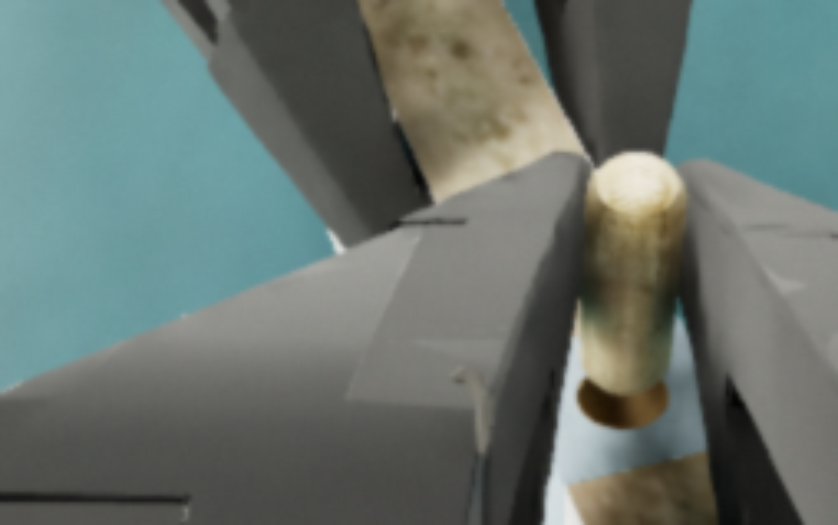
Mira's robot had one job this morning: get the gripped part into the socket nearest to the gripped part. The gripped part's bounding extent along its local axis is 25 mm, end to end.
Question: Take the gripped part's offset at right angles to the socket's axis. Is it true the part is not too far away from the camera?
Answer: No
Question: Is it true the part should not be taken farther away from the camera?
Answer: Yes
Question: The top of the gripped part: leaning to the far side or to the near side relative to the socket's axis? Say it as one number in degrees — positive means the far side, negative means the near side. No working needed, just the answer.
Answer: -12.0
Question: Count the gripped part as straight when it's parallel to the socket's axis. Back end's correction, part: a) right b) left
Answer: b
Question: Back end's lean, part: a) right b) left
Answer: a
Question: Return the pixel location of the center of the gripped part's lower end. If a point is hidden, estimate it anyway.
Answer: x=624, y=365
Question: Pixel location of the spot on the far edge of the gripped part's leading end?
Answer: x=625, y=327
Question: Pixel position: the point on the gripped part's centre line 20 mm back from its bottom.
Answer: x=634, y=222
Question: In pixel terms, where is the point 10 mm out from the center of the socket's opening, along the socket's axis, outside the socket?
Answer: x=623, y=310
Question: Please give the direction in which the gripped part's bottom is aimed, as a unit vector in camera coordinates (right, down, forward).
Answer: [0.01, 0.57, 0.82]
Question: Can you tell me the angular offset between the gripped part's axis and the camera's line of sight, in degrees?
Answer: 34.6 degrees
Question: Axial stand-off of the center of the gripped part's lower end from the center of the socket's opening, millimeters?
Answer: 1.8 mm
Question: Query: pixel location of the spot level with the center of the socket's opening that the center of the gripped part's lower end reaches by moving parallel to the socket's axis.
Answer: x=624, y=379
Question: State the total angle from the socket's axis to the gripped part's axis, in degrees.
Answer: 12.2 degrees
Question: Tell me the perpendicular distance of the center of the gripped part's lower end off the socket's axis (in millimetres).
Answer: 2.1 mm
